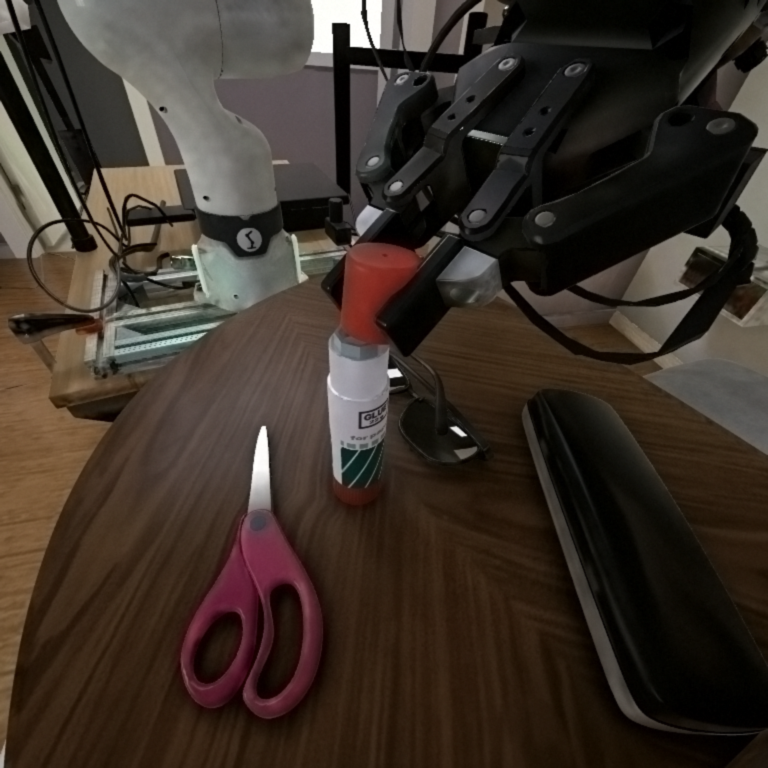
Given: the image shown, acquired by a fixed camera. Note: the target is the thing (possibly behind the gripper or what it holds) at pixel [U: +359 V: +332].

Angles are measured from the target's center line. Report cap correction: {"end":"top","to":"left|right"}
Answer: {"end":"top","to":"left"}

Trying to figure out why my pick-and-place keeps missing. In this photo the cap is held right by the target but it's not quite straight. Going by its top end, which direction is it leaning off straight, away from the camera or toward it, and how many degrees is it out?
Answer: Away from the camera, 3°

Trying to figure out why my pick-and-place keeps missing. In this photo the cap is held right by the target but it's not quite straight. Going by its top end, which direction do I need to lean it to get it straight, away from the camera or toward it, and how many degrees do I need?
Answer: Toward the camera, 3°

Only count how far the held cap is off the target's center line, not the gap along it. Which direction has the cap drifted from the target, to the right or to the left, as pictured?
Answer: It has drifted to the right.

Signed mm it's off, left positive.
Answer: -6.3 mm
